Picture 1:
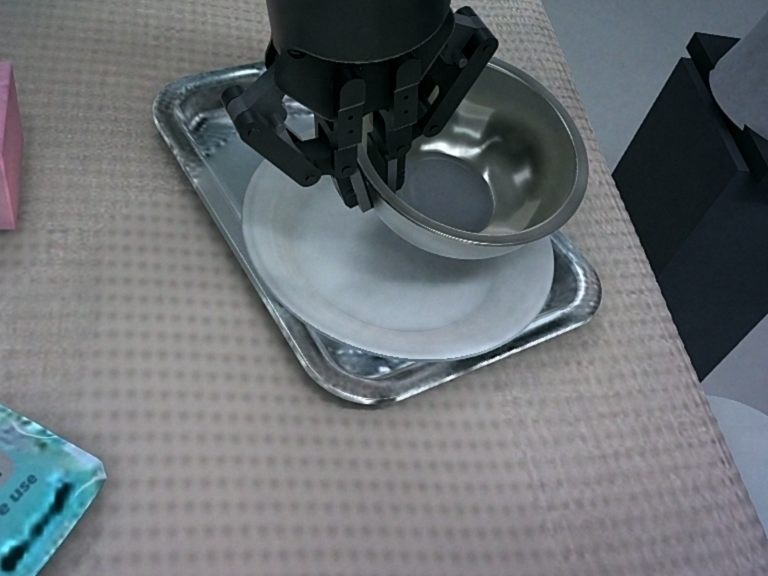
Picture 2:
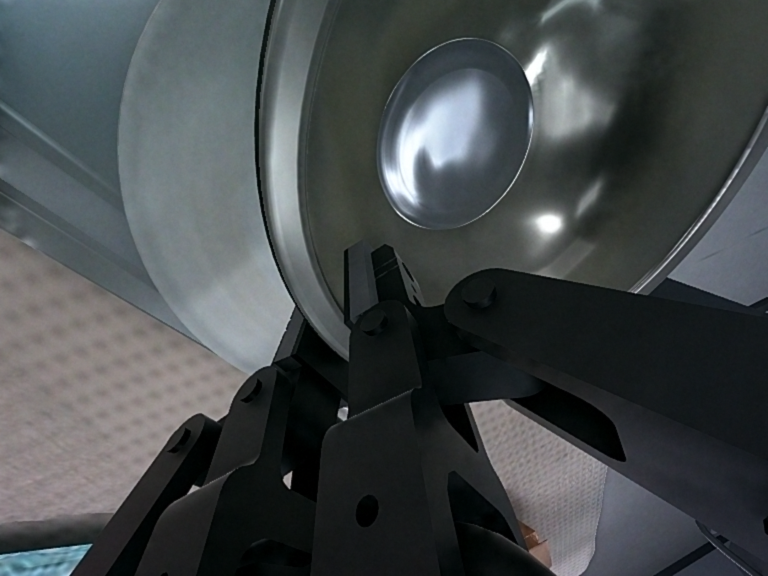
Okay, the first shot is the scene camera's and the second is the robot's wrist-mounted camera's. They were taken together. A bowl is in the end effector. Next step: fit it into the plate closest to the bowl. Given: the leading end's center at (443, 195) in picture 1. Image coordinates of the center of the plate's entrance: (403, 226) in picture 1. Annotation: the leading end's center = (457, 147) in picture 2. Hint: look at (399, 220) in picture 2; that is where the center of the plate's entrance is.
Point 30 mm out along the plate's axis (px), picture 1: (416, 190)
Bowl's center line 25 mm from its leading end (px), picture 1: (455, 170)
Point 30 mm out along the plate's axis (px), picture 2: (430, 242)
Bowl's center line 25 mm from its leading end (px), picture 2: (498, 163)
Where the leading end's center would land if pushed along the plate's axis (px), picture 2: (449, 147)
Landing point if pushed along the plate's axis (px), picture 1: (440, 202)
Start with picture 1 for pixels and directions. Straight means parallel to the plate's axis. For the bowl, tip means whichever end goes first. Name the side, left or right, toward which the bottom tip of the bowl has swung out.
left
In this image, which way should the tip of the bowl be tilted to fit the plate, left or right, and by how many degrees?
Right, 3 degrees
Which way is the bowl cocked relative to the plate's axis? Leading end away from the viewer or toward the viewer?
Away
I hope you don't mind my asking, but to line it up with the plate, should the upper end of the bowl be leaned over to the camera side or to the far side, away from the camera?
Far side
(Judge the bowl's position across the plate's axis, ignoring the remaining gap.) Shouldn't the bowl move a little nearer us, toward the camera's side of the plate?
Yes
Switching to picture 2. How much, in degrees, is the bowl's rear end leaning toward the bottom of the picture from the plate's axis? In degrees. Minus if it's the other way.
7
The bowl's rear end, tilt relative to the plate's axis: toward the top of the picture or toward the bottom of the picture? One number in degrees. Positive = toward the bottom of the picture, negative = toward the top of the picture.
7
